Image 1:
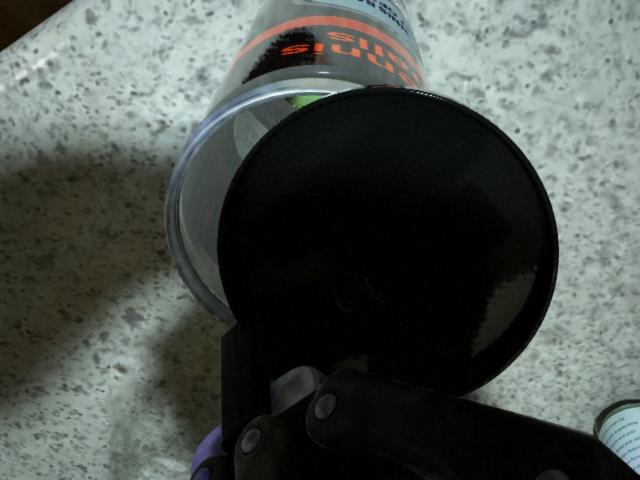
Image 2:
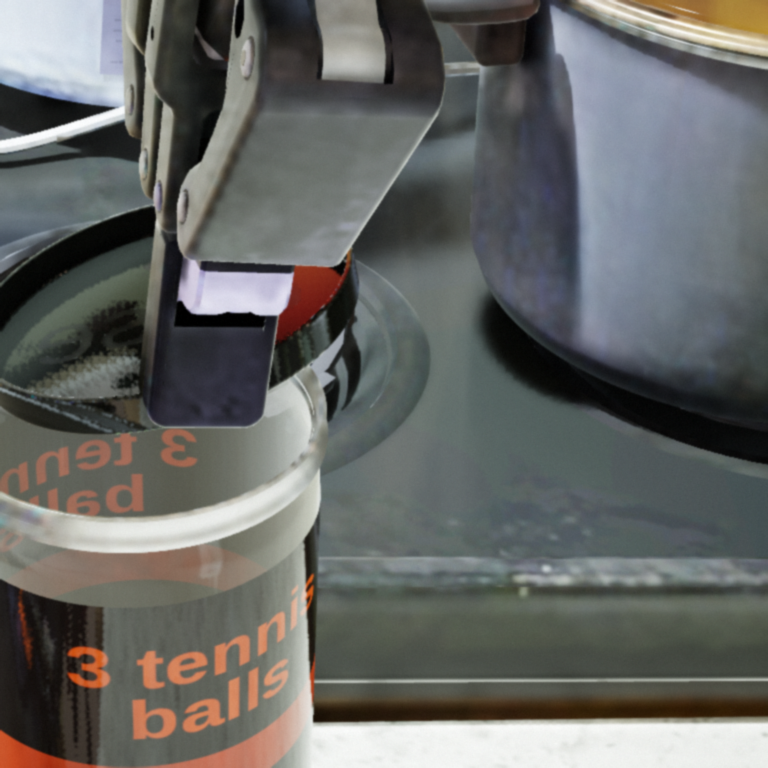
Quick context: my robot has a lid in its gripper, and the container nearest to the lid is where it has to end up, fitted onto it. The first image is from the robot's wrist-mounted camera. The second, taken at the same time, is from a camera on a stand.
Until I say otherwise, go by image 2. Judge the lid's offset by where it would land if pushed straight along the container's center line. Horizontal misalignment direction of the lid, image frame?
right
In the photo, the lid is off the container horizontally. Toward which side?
The right side
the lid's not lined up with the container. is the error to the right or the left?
to the right
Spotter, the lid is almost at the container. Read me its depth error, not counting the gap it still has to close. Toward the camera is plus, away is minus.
-14.9 mm
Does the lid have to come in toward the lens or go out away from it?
in
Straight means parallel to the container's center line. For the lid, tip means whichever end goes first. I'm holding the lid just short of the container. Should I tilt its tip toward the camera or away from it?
Away from the camera.
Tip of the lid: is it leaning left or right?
Right.
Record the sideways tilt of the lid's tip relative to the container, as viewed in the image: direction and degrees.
Right, 14°
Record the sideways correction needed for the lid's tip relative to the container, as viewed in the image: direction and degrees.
Left, 14°
